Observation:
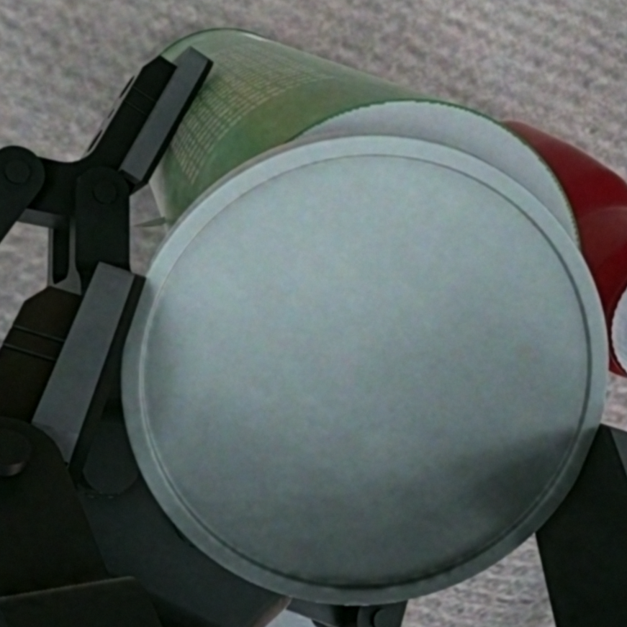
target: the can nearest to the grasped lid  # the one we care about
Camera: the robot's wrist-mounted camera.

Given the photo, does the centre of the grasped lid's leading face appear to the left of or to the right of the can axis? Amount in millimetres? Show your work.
Leading end at [364, 361], can at [401, 297]
Gap along the axis ≈ 17.2 mm
Pushed straight on, it lands at [335, 323]
Its miss has a component of 66.4 px to the left
Scale that way ≈ 5.86 px/mm
Offset = 66.4 / 5.86 = 11.3 mm
Answer: left, 11.3 mm

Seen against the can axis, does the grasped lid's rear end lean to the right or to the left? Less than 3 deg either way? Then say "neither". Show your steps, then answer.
Leading end at [364, 361]
10 mm back along its center line: [372, 384]
If it were straight, that would be at [383, 388]
The difference has a component of 11.5 px to the left
At about 6.95 px/mm, that's 11.5 / 6.95 = 1.7 mm
Its rear end leans asin(1.7 / 10) = 10° that way, so its leading end points to the right
Answer: left

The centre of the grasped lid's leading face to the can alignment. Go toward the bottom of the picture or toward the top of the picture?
up

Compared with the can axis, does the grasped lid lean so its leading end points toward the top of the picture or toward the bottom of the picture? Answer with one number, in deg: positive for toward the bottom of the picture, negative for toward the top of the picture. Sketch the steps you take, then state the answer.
Leading end at [364, 361]
10 mm back along its center line: [372, 384]
If it were straight, that would be at [383, 388]
The difference has a component of 4.4 px toward the top of the picture
At about 6.71 px/mm, that's 4.4 / 6.71 = 0.7 mm
Its rear end leans asin(0.7 / 10) = 4° that way, so its leading end points toward the bottom of the picture
Answer: 4

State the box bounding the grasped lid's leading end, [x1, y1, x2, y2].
[128, 130, 590, 577]

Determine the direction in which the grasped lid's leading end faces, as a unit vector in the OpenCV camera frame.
[-0.10, -0.17, 0.98]

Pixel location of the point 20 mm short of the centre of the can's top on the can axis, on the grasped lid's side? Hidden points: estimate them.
[443, 339]

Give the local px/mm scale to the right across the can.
5.8

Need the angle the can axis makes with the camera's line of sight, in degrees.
26 deg

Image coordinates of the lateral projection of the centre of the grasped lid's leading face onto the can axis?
[436, 332]

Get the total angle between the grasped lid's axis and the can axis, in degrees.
10 deg
